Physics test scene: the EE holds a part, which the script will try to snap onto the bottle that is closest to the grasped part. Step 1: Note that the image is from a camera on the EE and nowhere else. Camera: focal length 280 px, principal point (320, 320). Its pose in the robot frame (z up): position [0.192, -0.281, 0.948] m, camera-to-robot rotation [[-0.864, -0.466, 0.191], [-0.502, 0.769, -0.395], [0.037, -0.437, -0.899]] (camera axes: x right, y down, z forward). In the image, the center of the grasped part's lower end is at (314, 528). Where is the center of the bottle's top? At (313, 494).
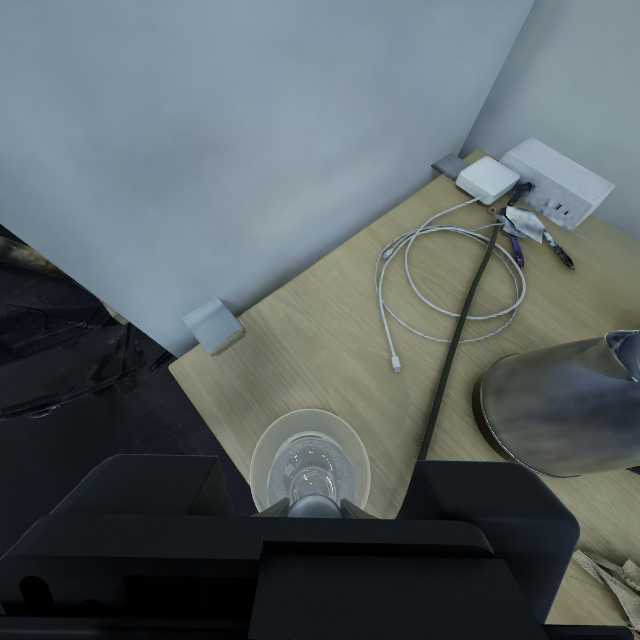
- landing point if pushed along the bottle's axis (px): (313, 519)
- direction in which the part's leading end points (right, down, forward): [-0.01, 0.36, 0.93]
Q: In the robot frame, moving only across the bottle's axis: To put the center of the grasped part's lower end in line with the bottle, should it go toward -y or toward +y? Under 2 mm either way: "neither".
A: -y
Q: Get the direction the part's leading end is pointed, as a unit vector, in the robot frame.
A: [0.02, -0.08, -1.00]
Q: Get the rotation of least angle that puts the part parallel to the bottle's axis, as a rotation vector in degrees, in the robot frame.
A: [5, 1, 0]
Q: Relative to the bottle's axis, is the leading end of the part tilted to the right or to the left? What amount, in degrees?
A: Unclear from this view: probably between 27° left and 9° right. A closer look or another angle would help.
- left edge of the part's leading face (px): (283, 528)
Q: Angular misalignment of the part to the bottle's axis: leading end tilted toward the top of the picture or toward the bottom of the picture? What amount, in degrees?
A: Can't tell exactly from this view: probably between 30° up and 6° down. A closer look or another angle would help.
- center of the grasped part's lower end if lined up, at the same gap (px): (314, 499)
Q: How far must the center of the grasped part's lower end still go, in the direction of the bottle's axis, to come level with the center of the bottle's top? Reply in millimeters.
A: Can't tell exactly from nearly end-on: roughly 8 to 27 mm. A look from the side would help.
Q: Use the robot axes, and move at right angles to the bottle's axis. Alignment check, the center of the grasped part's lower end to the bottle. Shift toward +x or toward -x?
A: +x
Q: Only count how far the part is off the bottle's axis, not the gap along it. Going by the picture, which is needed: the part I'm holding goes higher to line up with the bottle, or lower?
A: higher
